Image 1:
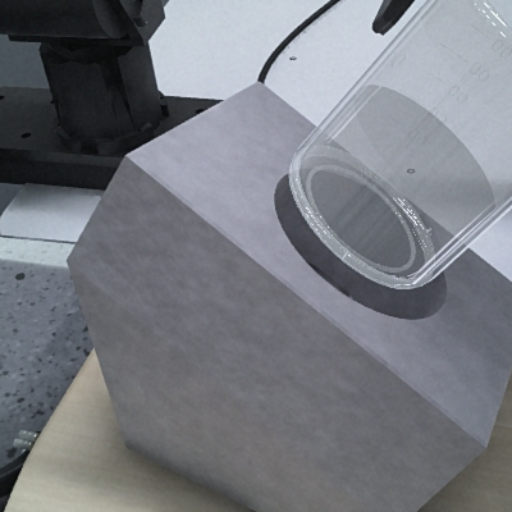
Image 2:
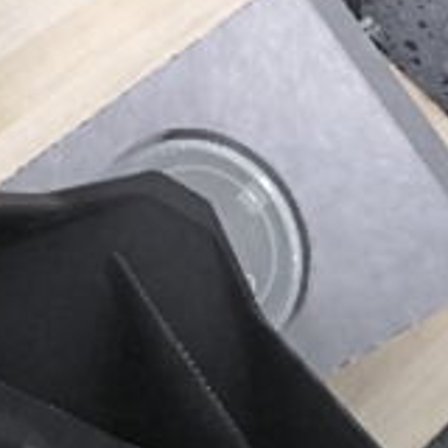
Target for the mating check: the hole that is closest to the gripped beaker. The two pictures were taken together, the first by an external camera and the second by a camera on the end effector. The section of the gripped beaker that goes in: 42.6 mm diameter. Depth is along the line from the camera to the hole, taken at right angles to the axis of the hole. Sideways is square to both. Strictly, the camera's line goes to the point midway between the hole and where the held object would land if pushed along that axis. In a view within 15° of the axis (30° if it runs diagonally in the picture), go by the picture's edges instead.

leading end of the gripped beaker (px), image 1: (359, 219)
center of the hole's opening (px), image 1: (362, 239)
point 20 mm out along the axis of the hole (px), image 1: (412, 177)
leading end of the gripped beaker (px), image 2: (202, 243)
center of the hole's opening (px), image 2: (193, 247)
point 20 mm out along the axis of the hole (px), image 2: (158, 275)
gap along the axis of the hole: 3.4 mm
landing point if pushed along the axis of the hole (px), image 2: (207, 238)
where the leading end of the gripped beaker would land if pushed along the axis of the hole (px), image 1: (351, 230)
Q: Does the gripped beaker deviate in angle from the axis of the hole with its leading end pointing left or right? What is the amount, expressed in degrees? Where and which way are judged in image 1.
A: left, 6°
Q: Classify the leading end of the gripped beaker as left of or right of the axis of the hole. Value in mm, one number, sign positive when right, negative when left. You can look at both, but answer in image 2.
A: 2.9
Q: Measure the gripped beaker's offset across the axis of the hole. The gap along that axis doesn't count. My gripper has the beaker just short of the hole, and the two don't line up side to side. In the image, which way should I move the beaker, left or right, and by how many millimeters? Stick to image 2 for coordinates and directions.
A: Left, 2.9 mm
